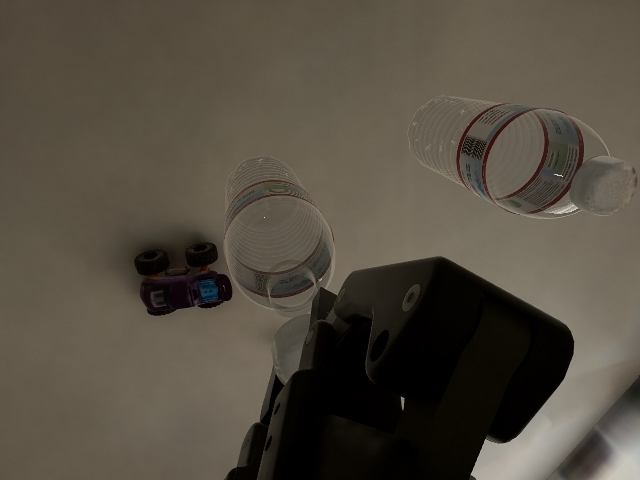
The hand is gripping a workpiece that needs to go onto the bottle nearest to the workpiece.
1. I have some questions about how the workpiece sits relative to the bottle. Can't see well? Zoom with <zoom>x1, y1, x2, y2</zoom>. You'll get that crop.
<zoom>240, 230, 410, 400</zoom>
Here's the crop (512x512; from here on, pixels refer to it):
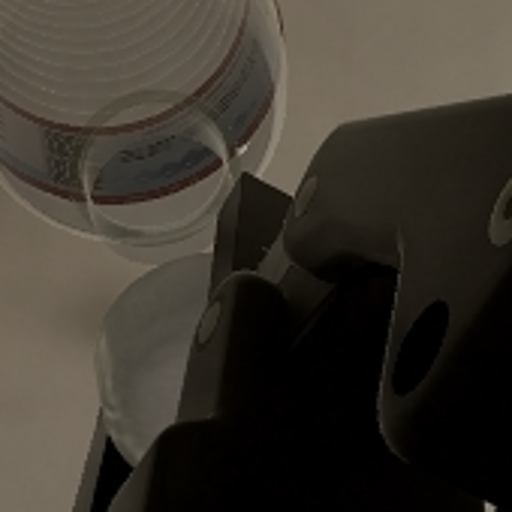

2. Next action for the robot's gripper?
It's lined up and straight, so push it straight on.

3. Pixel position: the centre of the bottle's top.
(162, 201)

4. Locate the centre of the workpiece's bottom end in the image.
(205, 347)

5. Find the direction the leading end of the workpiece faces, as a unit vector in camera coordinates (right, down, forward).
[-0.17, -0.37, 0.91]

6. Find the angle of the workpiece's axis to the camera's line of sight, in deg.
36°

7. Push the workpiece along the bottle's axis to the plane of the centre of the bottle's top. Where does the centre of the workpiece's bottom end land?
(166, 200)

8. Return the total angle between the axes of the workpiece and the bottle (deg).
1°

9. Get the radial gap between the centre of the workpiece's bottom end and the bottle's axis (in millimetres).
1 mm
